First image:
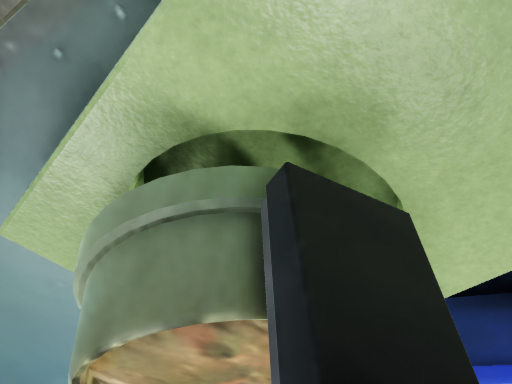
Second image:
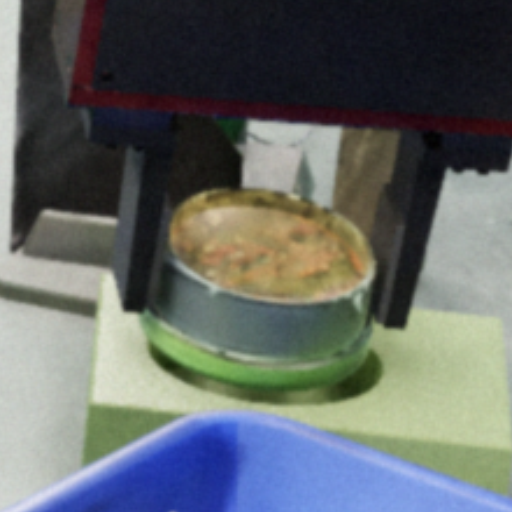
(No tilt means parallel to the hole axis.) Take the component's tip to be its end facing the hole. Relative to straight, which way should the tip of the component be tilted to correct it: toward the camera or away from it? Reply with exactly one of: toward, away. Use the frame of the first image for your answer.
away
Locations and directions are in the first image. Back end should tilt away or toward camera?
toward
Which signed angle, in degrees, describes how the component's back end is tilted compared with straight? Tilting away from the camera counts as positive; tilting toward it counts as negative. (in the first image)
+3°
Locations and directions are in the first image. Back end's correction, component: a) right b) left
b
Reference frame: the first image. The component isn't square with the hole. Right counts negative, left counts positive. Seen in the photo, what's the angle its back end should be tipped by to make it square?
10°
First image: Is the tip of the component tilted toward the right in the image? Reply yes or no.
no
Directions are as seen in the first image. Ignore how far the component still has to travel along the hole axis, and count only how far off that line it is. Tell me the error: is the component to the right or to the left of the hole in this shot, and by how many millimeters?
To the left, 6.8 millimeters
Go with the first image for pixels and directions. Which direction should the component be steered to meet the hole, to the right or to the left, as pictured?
It should be steered to the right.
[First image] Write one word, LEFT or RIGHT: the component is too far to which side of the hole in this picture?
LEFT
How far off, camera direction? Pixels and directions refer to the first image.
1.2 mm too far from the camera.
